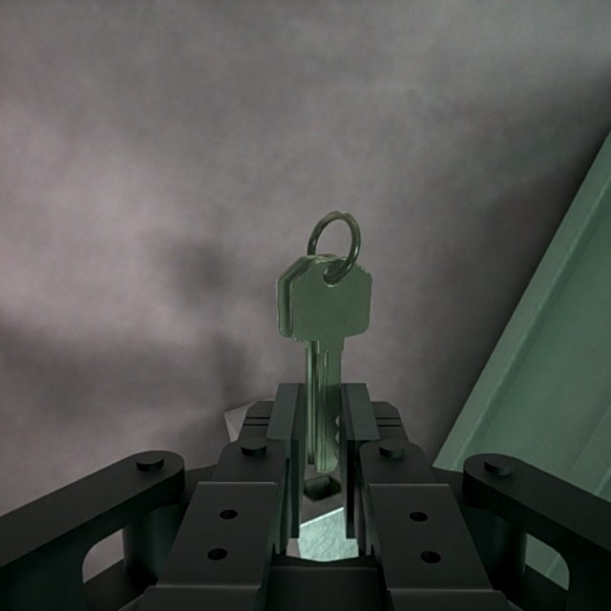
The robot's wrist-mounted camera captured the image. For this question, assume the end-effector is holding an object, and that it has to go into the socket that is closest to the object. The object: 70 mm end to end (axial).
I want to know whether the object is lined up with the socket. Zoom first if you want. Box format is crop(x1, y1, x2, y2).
crop(240, 350, 440, 550)
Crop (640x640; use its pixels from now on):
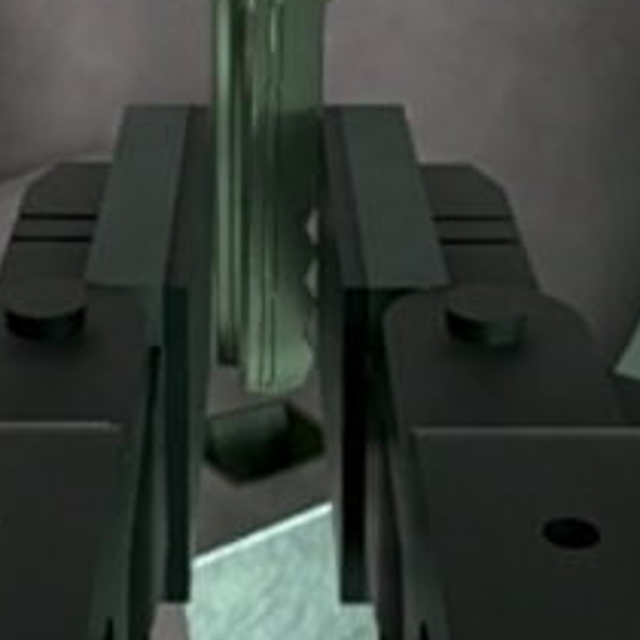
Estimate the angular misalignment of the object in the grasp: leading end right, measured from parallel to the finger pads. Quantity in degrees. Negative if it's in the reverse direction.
-1
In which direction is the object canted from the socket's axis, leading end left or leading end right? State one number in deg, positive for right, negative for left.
-9
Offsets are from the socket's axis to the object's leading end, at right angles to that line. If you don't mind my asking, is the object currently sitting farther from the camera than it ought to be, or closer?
farther
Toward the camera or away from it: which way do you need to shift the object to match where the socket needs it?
Toward
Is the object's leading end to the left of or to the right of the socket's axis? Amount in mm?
right, 1 mm
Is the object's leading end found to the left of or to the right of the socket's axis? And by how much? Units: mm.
right, 1 mm
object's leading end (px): (258, 377)
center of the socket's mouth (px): (257, 440)
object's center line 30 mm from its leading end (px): (263, 64)
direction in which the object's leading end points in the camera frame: [0.00, 0.92, 0.38]
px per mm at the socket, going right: 11.8
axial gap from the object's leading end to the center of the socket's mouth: 5 mm
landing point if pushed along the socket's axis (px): (265, 421)
